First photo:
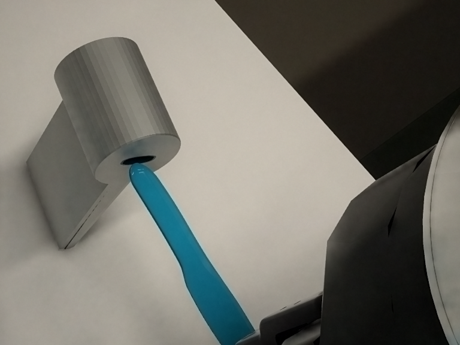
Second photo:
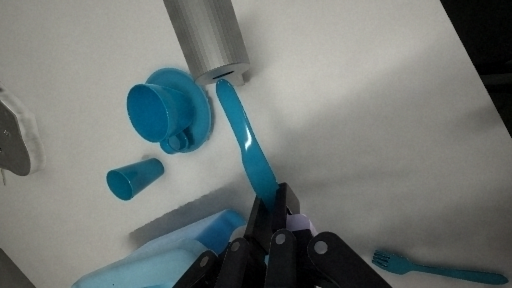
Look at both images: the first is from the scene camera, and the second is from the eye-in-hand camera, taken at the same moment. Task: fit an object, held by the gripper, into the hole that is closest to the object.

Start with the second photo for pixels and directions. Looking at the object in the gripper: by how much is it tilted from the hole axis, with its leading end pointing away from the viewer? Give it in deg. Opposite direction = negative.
6
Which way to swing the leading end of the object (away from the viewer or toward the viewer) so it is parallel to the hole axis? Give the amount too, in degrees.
Toward, 6°
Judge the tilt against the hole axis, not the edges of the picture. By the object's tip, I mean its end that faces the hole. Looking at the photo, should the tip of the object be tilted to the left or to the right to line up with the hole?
To the right.
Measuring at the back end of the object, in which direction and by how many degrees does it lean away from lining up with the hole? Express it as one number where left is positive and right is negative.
-5°
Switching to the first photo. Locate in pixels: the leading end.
[134, 164]
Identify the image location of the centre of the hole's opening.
[138, 160]
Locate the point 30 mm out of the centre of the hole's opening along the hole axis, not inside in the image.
[167, 227]
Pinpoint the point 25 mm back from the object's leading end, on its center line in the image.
[166, 216]
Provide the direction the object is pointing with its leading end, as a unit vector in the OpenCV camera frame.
[-0.52, -0.79, 0.33]
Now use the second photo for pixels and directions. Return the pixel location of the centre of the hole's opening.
[223, 75]
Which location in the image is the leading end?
[219, 79]
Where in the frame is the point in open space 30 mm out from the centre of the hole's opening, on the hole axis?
[239, 121]
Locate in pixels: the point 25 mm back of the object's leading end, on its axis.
[236, 117]
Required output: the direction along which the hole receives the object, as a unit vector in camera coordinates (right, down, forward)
[-0.31, -0.93, -0.20]
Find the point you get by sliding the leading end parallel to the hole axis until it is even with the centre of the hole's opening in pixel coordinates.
[218, 76]
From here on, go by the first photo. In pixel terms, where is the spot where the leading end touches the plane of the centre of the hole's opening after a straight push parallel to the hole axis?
[132, 160]
